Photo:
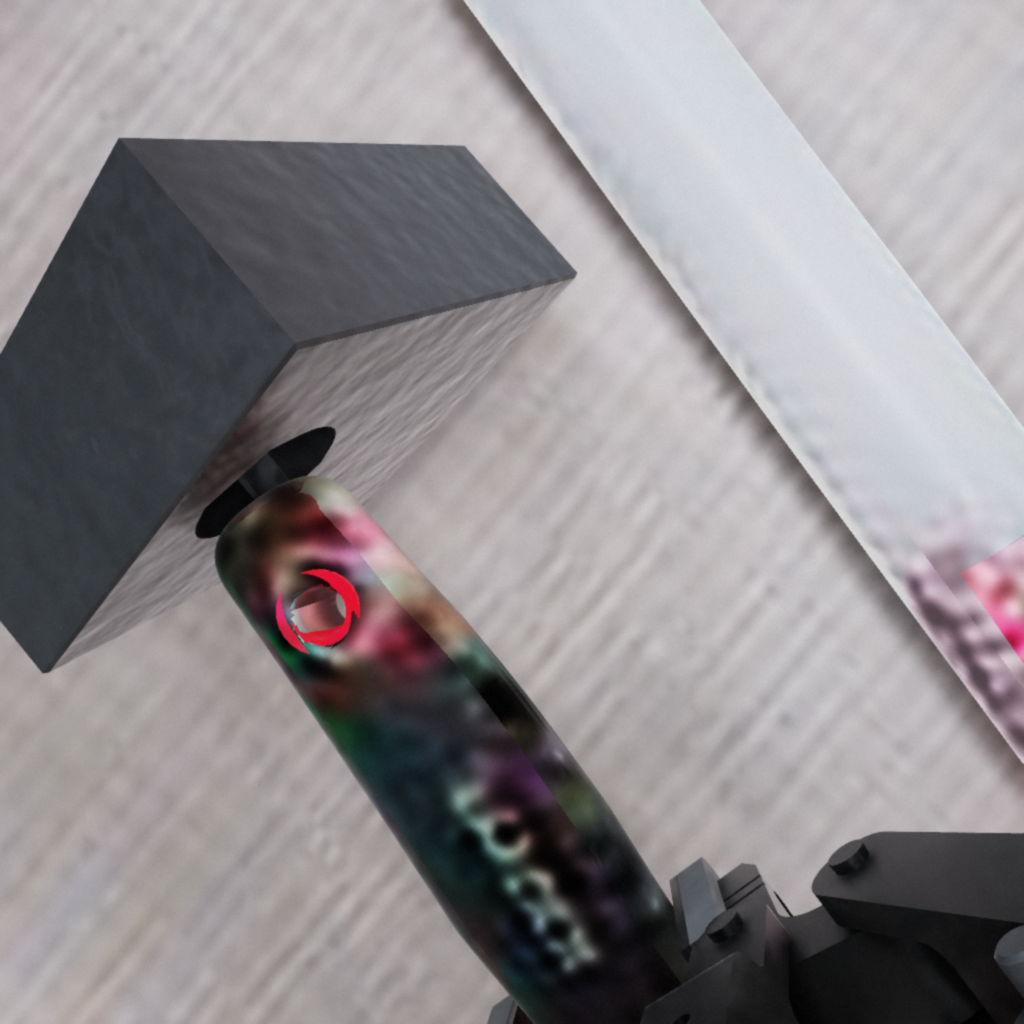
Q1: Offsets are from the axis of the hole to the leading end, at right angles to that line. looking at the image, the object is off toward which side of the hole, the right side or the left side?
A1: the left side
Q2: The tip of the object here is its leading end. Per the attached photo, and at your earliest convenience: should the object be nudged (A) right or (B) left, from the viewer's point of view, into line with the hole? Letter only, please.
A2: A
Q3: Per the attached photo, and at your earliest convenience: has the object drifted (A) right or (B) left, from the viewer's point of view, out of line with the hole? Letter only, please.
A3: B
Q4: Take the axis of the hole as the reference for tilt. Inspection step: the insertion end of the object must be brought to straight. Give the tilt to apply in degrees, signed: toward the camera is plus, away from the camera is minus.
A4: -3°
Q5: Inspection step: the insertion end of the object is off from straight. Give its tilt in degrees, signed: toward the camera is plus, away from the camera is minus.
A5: 3°
